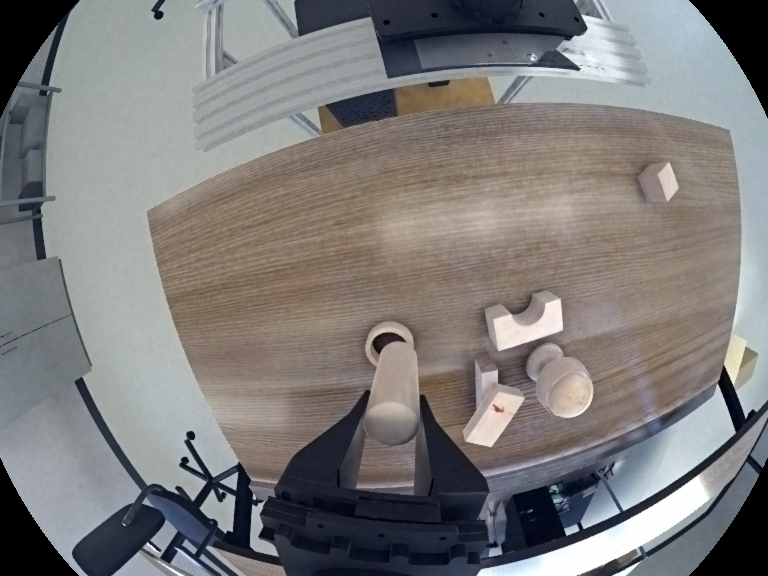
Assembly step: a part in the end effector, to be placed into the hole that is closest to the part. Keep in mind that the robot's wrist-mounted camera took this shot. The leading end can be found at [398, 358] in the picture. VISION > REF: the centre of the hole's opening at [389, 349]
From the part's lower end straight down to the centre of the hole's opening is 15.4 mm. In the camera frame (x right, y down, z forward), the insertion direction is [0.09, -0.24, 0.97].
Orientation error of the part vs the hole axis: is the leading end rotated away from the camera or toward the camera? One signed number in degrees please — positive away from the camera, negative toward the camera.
5
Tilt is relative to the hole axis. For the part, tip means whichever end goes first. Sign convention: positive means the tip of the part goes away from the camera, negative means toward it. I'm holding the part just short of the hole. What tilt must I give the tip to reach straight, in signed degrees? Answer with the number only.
-5
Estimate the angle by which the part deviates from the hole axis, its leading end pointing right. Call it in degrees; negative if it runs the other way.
0
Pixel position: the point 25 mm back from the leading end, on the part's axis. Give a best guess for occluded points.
[397, 372]
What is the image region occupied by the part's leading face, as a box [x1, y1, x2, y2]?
[379, 341, 416, 375]
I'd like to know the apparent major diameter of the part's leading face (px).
37
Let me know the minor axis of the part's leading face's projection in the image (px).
34
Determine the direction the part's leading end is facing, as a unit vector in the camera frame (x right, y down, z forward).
[0.08, -0.16, 0.98]
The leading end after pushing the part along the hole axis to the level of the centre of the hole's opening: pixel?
[399, 350]
